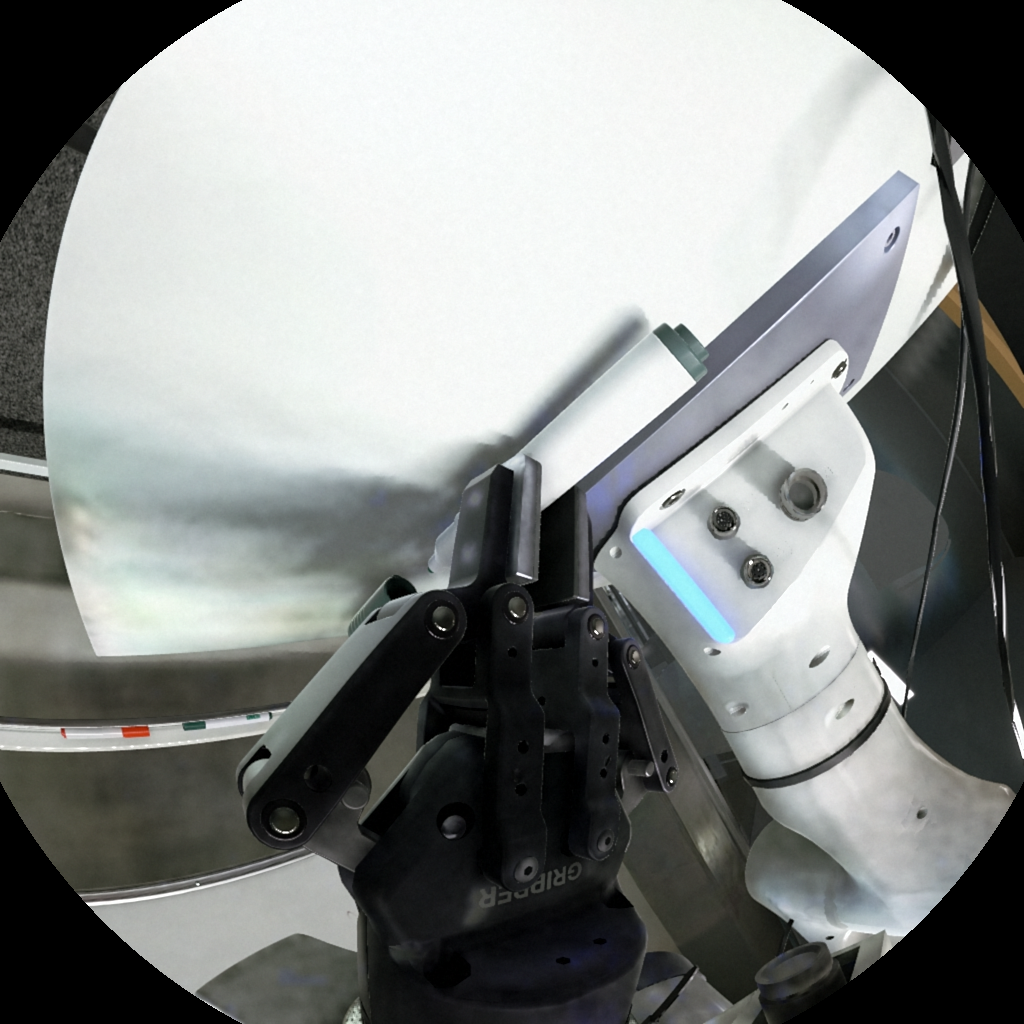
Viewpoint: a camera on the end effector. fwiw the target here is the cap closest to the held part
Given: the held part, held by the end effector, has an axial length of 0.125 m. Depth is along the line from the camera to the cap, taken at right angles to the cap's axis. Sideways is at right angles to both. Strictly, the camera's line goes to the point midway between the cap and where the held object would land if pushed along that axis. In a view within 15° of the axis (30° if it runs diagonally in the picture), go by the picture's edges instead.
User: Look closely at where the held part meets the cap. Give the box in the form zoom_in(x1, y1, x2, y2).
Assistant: zoom_in(370, 520, 470, 620)
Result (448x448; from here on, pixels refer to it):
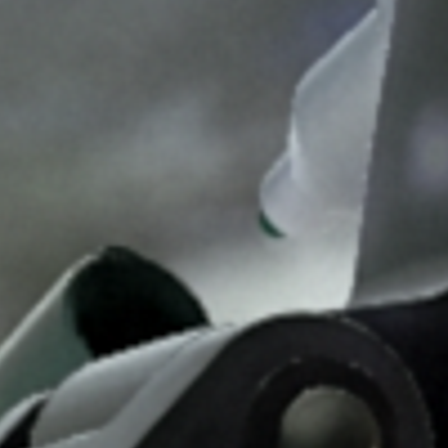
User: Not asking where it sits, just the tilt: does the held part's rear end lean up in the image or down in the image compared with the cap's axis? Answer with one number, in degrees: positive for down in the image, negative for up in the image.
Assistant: 2
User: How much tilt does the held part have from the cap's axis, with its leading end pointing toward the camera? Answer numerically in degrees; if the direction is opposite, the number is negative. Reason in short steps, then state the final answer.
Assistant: If it were straight, the held part would be seen about 49° from end-on
It's seen about 43° from end-on
Its rear end leans 49 - 43 = 6° toward the camera, so its leading end points away from the camera
=> -6
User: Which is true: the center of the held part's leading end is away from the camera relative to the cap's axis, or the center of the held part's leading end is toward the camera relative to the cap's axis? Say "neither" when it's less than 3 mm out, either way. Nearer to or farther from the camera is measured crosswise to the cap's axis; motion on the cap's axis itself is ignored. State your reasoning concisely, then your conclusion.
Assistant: Leading end at (269, 227), cap at (145, 325)
Gap along the axis ≈ 18.0 mm
Pushed straight in, it lands at (171, 326)
Its miss has a component of 17.9 px away from the camera
Scale that way ≈ 7.37 px/mm
Offset = 17.9 / 7.37 = 2.4 mm
=> neither
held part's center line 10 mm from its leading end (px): (329, 174)
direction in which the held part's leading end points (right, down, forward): [-0.64, 0.55, 0.53]
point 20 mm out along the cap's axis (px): (255, 213)
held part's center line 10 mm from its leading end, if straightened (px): (331, 165)
